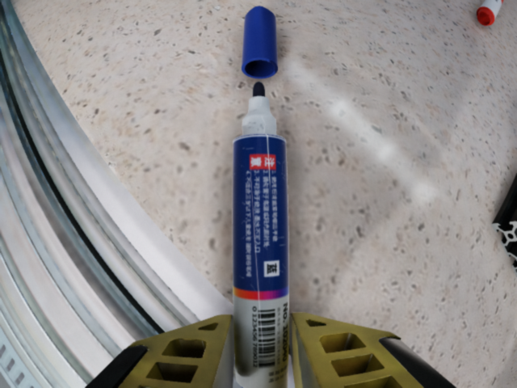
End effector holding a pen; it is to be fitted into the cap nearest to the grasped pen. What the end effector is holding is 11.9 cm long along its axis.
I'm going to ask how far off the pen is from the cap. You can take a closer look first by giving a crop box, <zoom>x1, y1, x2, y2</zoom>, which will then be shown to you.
<zoom>190, 0, 380, 190</zoom>
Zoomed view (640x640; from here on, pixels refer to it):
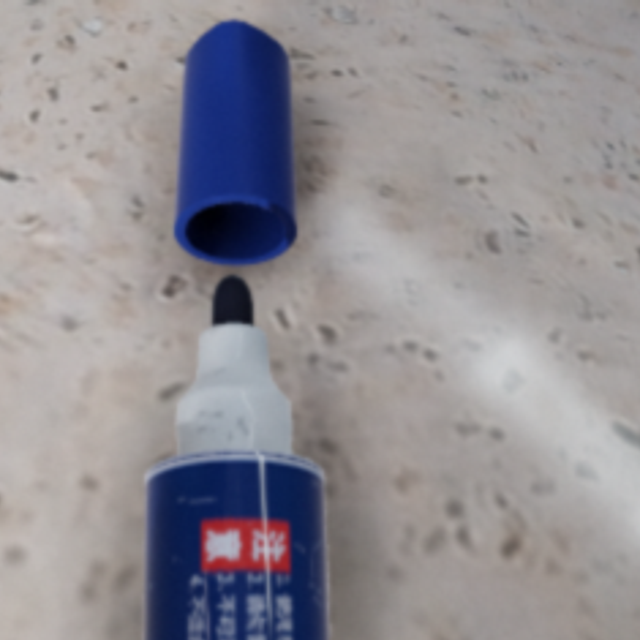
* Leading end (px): (232, 276)
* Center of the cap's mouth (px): (235, 233)
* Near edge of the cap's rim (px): (235, 203)
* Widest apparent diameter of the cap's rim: 99 px
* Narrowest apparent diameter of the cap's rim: 57 px
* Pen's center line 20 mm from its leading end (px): (234, 442)
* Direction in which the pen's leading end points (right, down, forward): [-0.01, -1.00, 0.10]
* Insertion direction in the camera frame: [0.01, -0.99, 0.16]
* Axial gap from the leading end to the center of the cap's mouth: 12.3 mm
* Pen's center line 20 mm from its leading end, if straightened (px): (230, 437)

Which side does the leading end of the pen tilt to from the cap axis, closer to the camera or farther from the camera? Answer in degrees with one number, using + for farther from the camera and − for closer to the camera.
-3.8

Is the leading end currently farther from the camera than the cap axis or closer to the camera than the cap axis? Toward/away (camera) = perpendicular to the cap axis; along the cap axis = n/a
Closer

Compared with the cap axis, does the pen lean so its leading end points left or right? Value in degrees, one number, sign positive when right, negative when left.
-1.1

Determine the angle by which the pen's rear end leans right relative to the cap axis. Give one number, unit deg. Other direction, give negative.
+1.1
